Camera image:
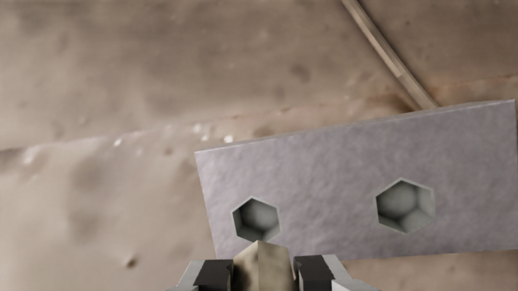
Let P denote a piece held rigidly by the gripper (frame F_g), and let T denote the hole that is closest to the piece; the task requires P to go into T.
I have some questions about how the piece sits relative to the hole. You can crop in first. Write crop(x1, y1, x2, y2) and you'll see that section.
crop(170, 111, 350, 291)
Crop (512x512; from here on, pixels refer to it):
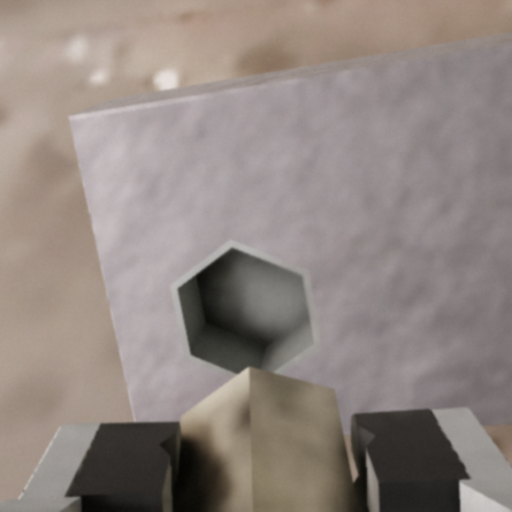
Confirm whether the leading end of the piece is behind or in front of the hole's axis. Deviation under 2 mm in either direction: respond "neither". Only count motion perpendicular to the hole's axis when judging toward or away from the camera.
in front
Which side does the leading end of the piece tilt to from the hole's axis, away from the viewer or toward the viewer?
toward
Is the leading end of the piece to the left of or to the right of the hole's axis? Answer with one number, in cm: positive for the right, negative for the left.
+0.80
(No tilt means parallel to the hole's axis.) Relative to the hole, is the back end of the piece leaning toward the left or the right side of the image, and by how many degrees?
Toward the right side, 12 degrees
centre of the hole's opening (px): (245, 315)
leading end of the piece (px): (265, 436)
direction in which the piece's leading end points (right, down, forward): [-0.03, -0.31, 0.95]
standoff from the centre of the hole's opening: 3.65 cm
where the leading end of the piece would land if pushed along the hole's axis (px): (289, 309)
